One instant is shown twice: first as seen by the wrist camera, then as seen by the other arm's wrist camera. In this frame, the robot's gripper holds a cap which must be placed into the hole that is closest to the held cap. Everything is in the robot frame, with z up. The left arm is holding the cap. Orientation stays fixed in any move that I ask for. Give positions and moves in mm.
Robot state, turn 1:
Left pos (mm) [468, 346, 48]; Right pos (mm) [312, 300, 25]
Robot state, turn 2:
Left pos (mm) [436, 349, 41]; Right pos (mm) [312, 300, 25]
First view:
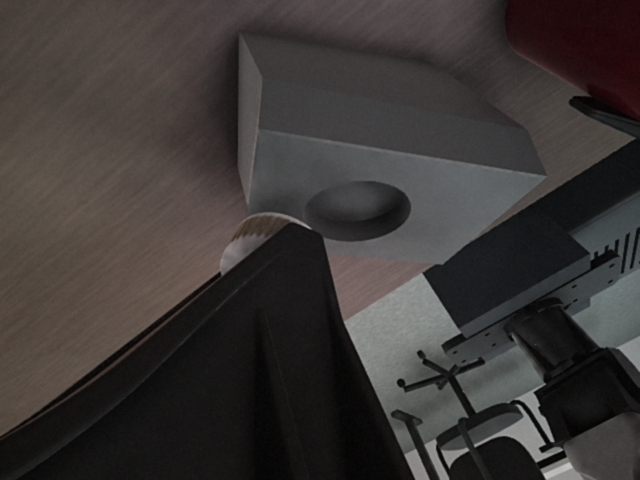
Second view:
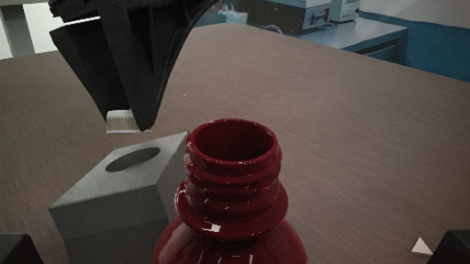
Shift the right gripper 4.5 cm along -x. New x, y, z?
[267, 300, 25]
